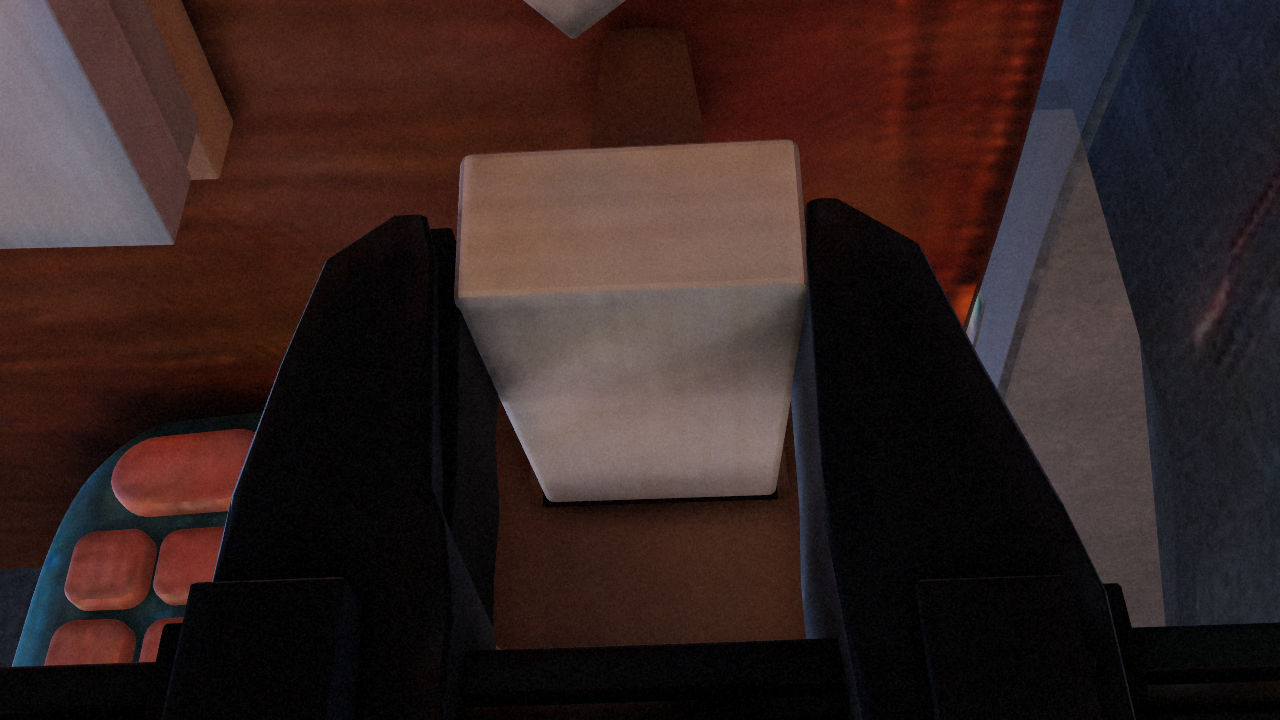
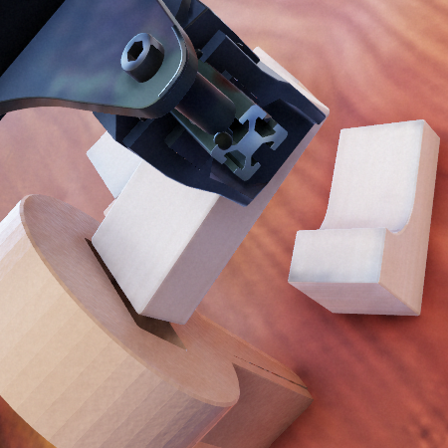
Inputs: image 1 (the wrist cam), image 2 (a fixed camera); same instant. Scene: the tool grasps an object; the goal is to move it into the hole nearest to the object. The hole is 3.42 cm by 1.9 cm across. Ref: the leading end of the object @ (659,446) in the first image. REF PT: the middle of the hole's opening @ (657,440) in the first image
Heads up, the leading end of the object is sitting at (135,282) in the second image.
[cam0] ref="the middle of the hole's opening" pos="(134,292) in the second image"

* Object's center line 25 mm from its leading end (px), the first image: (650,375)
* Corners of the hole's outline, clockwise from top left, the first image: (533,385), (777,376), (790,498), (529,507)
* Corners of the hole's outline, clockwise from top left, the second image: (83,236), (131,263), (188,351), (138,326)
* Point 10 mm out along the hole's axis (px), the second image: (161,262)
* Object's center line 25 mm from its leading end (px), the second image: (190,199)
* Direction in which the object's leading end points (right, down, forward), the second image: [-0.53, 0.82, 0.20]
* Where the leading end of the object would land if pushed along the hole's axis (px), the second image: (128,289)
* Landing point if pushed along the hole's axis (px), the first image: (660,455)
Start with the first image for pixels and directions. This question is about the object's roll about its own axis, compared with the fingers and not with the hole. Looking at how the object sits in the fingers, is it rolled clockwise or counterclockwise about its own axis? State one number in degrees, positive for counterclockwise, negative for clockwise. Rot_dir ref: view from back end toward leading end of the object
-0.5
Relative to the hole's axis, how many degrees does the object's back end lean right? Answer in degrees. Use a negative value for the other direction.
-1.7
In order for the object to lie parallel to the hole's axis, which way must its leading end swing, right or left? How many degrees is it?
1.7 deg left
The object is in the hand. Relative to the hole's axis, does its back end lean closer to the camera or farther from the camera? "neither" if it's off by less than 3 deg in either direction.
Closer
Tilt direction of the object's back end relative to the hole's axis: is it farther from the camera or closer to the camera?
Closer
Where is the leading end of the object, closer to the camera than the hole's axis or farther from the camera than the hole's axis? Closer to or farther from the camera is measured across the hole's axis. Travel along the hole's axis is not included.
Closer
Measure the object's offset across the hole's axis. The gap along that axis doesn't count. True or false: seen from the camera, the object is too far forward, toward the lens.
True
